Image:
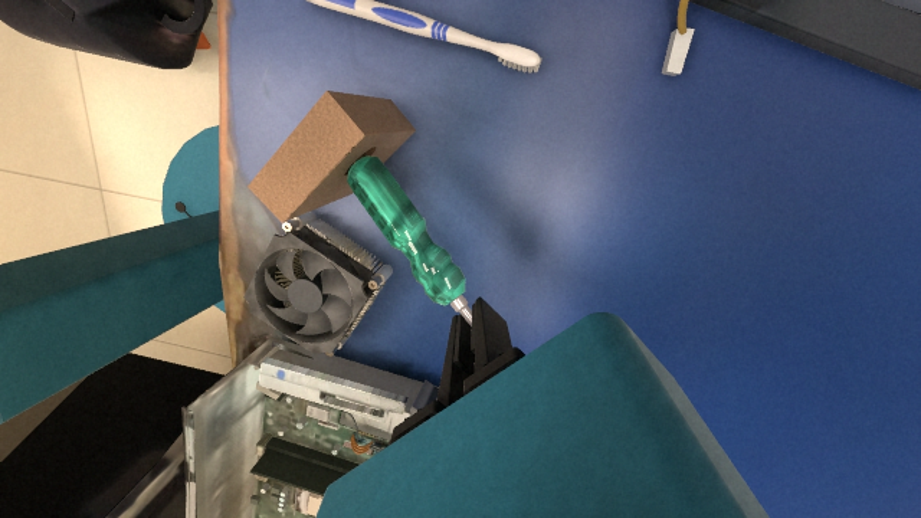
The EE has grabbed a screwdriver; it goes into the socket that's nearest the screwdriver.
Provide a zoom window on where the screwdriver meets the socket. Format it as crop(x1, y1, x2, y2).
crop(320, 120, 470, 270)
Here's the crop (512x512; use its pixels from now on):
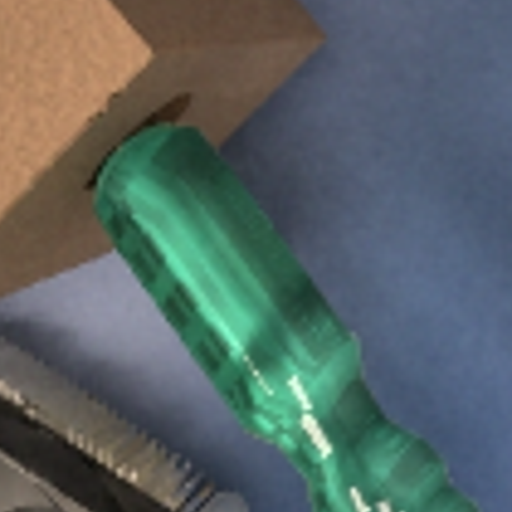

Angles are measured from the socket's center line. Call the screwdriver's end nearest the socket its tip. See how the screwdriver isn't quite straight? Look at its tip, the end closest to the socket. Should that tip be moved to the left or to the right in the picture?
Left

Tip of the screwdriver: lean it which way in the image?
Left

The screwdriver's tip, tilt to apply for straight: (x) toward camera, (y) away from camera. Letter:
x

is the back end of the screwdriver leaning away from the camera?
no

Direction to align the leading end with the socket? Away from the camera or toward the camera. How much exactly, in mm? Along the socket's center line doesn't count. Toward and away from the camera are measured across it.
Unclear from this view: probably between 2.0 mm toward and 15.0 mm away. A closer look or another angle would help.

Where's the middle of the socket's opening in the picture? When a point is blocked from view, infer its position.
(139, 141)

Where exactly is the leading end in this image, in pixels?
(135, 157)

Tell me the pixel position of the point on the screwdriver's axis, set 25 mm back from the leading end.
(218, 268)

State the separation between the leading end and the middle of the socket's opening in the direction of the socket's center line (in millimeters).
1.9

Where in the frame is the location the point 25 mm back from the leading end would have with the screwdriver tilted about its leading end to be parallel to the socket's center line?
(231, 267)

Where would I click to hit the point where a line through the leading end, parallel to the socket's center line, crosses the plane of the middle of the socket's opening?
(127, 148)

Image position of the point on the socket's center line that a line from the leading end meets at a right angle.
(147, 150)
